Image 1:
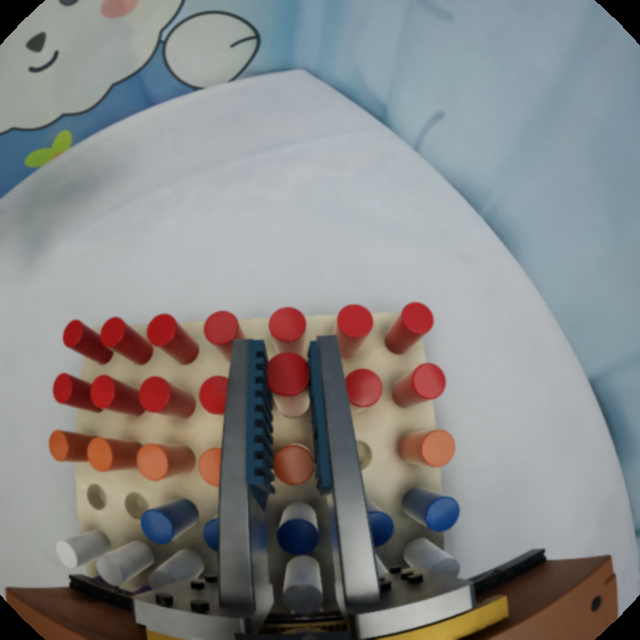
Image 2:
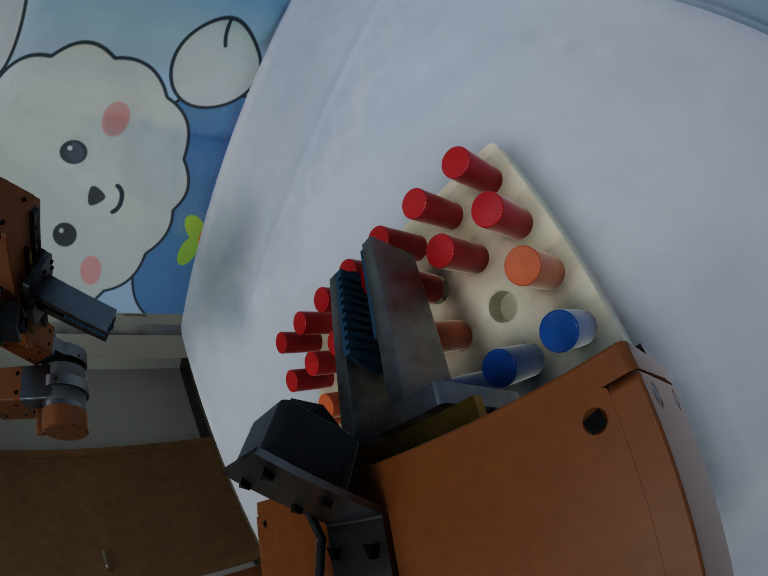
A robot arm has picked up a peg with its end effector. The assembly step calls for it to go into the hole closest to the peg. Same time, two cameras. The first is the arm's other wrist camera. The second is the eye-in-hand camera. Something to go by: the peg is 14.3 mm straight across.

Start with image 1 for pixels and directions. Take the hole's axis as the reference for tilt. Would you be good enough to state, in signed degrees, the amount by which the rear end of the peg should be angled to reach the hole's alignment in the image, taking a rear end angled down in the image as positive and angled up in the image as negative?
+5°
